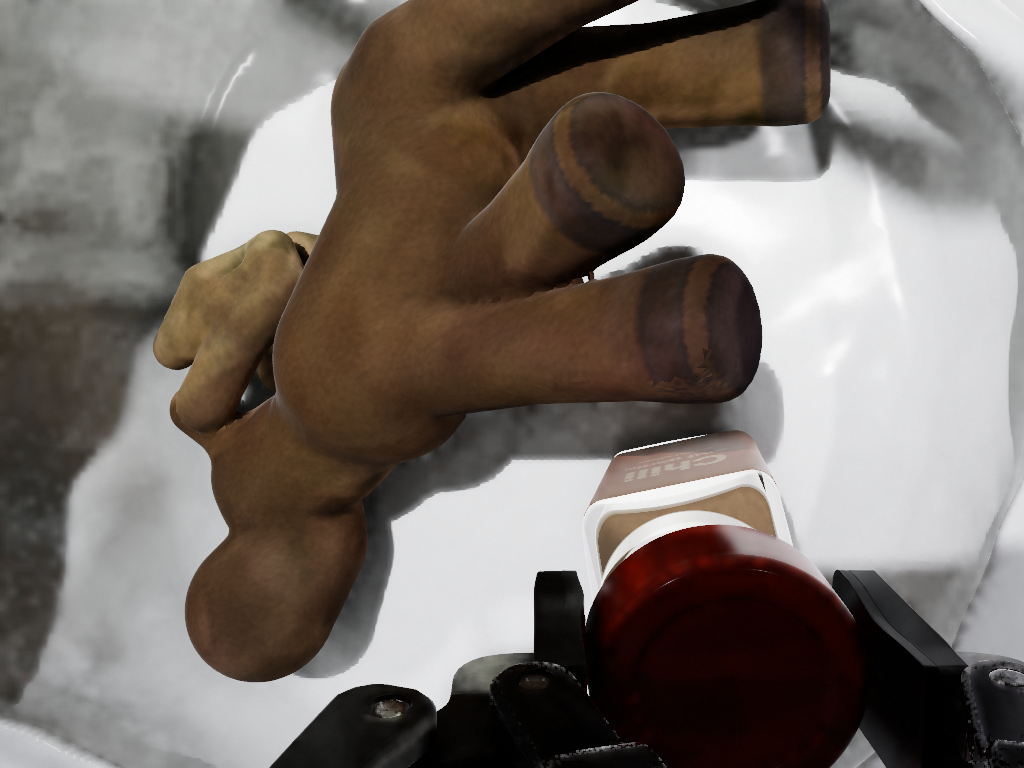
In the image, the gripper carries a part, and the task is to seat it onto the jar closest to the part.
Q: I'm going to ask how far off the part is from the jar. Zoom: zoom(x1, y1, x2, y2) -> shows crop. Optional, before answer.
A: zoom(530, 328, 970, 768)
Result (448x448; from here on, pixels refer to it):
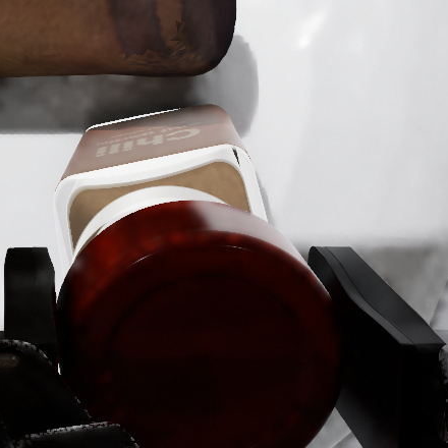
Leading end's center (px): [185, 322]
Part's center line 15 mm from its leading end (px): [204, 368]
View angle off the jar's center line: 19 deg
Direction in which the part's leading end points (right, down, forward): [0.02, -0.19, 0.98]
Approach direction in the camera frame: [0.19, -0.07, 0.98]
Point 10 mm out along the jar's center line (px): [170, 327]
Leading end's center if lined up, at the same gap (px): [170, 326]
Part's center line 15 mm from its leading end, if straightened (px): [187, 356]
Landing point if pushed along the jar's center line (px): [184, 303]

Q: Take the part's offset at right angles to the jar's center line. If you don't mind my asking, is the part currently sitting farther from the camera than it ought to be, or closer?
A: closer

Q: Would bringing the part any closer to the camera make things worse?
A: Yes

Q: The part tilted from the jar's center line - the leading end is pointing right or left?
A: Left

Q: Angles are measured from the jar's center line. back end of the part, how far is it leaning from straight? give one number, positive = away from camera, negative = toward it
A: +8°

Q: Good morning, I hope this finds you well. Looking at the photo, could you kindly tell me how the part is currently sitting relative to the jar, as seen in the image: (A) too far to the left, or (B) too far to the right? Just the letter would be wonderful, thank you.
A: B

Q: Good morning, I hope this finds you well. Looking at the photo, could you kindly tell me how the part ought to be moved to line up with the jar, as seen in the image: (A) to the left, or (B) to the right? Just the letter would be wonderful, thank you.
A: A
